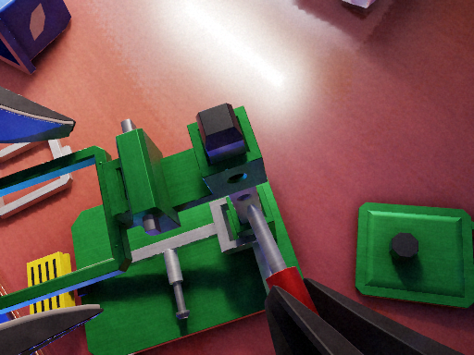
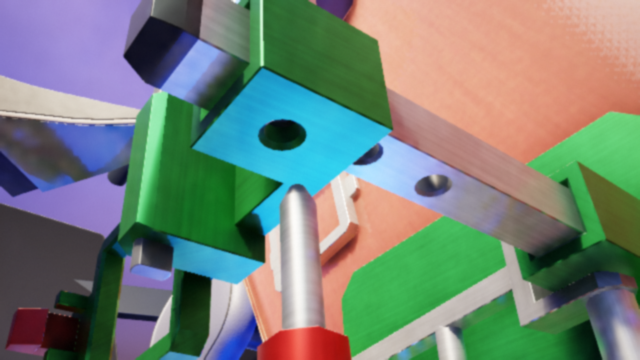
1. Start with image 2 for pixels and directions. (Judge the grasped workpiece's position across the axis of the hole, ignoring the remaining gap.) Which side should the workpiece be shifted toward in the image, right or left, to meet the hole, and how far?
Left, 2.1 mm
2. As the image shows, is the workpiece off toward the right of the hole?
Yes
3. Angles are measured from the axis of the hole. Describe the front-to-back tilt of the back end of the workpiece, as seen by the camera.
Leaning toward the camera
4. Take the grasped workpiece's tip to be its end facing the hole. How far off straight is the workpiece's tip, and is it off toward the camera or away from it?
7°, away from the camera
